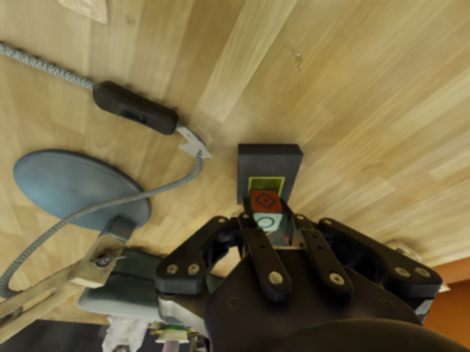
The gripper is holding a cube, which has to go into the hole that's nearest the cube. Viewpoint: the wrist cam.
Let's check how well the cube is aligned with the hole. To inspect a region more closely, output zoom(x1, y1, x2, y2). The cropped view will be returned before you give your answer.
zoom(210, 160, 310, 260)
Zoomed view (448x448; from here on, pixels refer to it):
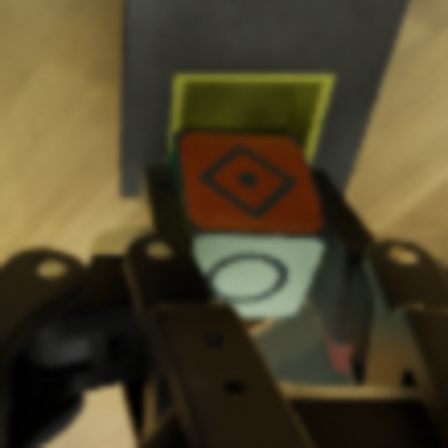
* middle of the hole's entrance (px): (244, 131)
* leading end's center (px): (225, 176)
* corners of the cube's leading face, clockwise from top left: (174, 129), (299, 135), (272, 217), (158, 213)
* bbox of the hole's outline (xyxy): [175, 81, 323, 176]
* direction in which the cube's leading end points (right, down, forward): [-0.02, -0.62, 0.78]
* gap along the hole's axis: 8 mm
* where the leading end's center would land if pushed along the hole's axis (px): (221, 152)
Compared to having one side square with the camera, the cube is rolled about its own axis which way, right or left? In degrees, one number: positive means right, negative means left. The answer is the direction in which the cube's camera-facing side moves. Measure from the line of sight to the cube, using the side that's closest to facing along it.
+18
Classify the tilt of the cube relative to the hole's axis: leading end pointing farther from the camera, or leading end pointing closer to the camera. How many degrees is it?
farther, 1 deg
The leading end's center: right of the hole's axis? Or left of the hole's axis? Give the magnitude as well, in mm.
left, 6 mm
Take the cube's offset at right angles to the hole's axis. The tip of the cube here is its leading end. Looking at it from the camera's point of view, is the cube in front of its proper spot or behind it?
behind
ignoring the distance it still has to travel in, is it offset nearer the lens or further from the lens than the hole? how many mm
further from the lens, 6 mm
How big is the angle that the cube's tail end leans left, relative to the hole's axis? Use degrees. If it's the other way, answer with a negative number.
-1
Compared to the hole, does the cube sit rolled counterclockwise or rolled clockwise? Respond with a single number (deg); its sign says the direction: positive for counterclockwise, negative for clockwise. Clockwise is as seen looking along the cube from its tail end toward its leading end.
-4
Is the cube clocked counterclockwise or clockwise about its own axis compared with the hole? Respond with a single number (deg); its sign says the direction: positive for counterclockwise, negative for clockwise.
-4
